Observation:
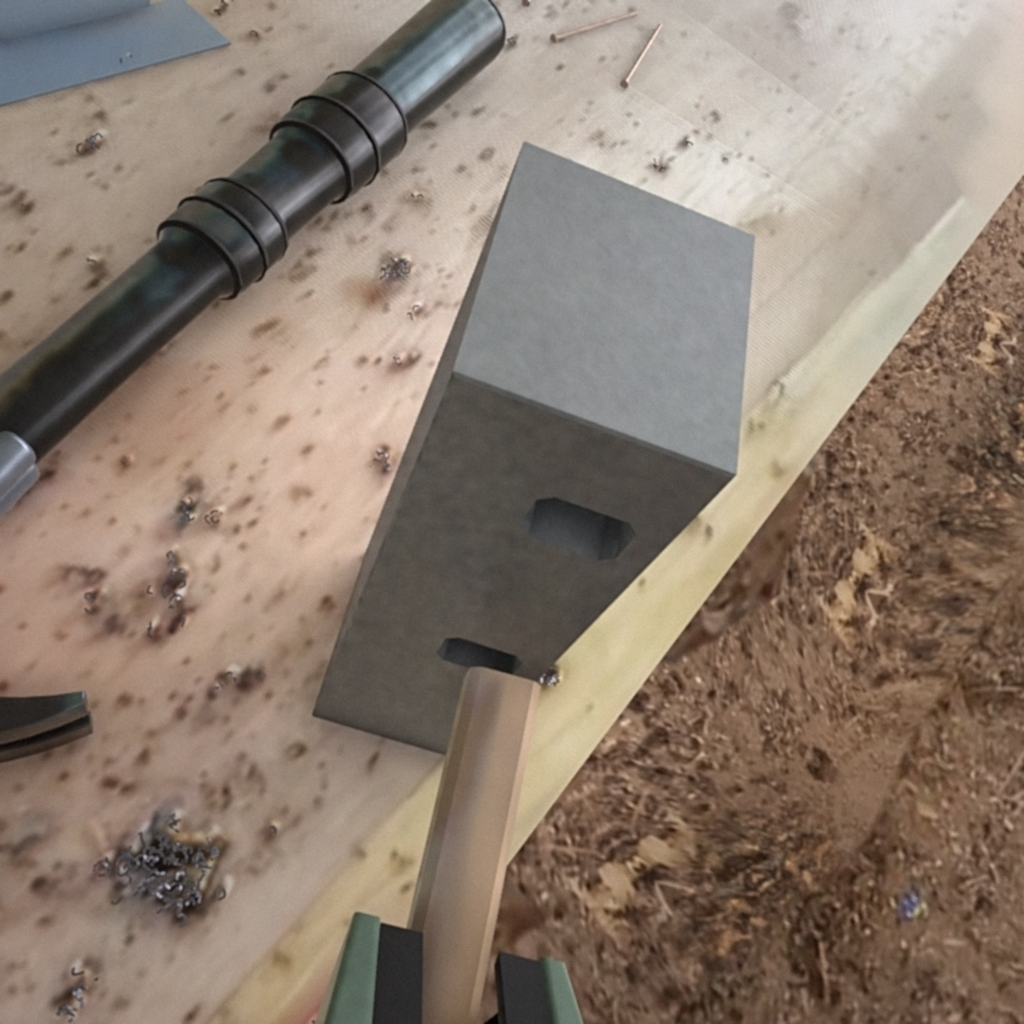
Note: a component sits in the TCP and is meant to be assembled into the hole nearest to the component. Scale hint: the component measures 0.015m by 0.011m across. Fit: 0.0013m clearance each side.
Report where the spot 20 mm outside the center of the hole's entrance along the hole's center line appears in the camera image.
(458, 746)
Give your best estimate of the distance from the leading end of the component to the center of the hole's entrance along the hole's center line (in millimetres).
6.4
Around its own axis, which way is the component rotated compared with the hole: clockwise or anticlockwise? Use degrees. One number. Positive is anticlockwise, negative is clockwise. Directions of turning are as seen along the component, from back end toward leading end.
3
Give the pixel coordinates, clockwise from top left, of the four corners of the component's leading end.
(472, 664), (543, 683), (530, 697), (462, 679)
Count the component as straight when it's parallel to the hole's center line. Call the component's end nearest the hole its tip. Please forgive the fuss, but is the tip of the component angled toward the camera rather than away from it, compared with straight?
Yes
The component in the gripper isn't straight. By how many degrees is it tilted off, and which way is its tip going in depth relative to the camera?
5°, tip toward the camera
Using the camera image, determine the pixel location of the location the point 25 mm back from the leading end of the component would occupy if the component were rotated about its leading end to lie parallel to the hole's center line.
(476, 799)
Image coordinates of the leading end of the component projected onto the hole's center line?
(472, 685)
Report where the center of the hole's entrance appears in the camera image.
(479, 657)
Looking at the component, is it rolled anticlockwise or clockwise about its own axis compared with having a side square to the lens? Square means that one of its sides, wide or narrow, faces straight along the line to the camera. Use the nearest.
Clockwise
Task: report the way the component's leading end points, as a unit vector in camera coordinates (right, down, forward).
[0.20, -0.86, 0.47]
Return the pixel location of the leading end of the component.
(502, 681)
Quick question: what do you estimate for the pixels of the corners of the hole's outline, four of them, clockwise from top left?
(448, 633), (526, 659), (507, 680), (433, 656)
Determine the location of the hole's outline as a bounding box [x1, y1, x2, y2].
[433, 633, 526, 680]
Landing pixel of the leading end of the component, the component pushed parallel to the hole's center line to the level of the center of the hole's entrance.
(508, 653)
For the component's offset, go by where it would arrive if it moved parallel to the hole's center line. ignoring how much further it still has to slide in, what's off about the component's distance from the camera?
it's too close
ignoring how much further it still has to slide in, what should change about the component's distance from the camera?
make it farther
